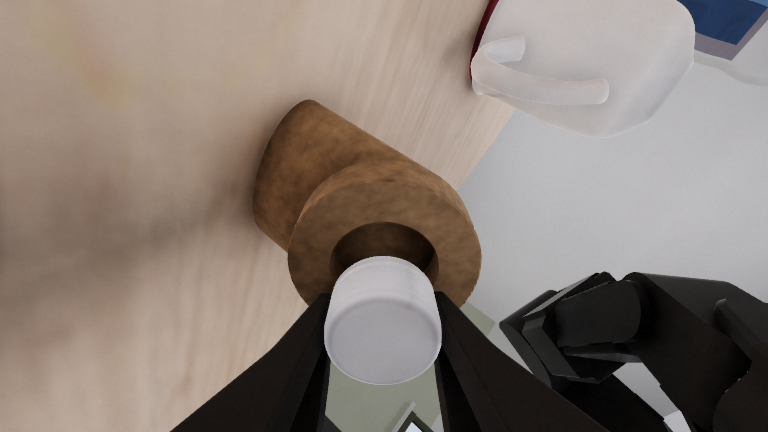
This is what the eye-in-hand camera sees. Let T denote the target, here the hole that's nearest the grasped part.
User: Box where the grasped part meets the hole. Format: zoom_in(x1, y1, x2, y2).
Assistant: zoom_in(280, 180, 530, 430)
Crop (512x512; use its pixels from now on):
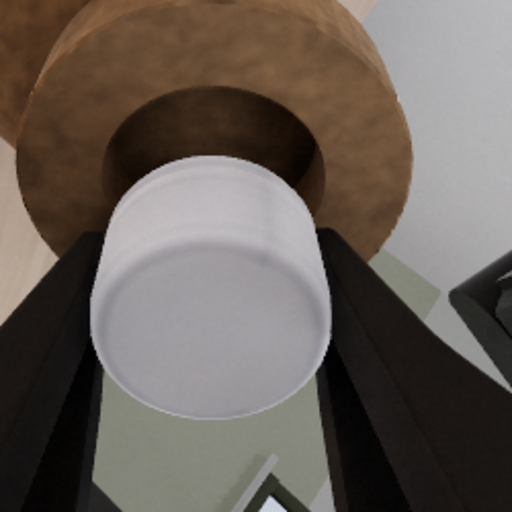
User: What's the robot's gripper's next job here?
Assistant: Swing the grasped part's back end 6° farther from the camera, pivoting on its leading end. Move the grasped part 8.9 mm closer to the camera. Then push it straight in.
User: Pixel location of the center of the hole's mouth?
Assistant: (213,182)
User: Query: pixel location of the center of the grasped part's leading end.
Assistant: (211,237)
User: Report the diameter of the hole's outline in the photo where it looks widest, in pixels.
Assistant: 224 px
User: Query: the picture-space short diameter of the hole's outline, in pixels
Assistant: 179 px
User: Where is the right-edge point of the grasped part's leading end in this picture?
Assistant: (310,240)
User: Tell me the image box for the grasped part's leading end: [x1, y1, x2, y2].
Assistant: [112, 151, 310, 315]
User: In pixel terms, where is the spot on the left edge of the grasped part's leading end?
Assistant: (112,235)
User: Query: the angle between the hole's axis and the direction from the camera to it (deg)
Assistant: 38°
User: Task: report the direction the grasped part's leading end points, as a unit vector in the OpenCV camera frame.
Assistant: [0.00, -0.39, 0.92]
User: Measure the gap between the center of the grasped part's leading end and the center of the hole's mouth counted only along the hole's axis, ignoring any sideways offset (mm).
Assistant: 2.5 mm
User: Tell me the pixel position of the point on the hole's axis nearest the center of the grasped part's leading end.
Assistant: (213,192)
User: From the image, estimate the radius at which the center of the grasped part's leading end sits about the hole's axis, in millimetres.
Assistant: 8.9 mm
